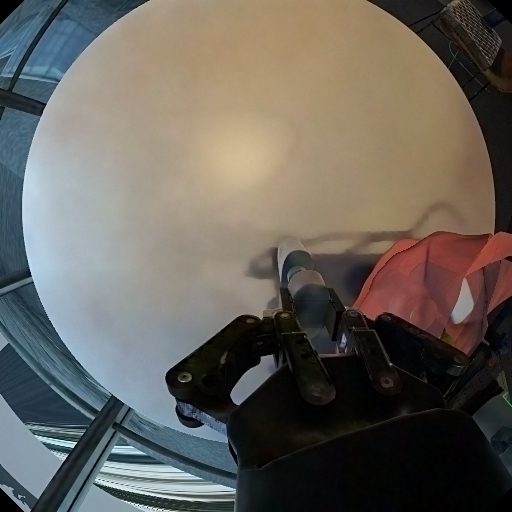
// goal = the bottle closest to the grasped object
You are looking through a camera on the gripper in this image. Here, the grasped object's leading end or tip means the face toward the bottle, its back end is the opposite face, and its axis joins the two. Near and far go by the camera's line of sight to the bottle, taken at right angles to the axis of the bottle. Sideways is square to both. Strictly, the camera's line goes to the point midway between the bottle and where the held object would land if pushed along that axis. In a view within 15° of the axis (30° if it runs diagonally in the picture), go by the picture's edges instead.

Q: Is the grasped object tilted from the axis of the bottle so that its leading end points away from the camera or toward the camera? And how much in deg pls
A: 9 deg toward

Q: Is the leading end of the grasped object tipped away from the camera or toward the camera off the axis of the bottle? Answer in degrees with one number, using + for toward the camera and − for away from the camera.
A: 9

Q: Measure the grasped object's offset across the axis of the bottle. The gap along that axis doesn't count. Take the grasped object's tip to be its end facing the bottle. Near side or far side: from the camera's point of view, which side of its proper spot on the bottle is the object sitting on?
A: Far side

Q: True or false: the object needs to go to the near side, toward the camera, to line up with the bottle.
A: True
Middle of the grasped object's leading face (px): (304, 298)
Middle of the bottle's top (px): (299, 281)
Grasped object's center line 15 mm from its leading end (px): (307, 309)
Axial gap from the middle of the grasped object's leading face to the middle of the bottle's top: 22 mm
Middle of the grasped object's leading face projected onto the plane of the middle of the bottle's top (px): (301, 287)
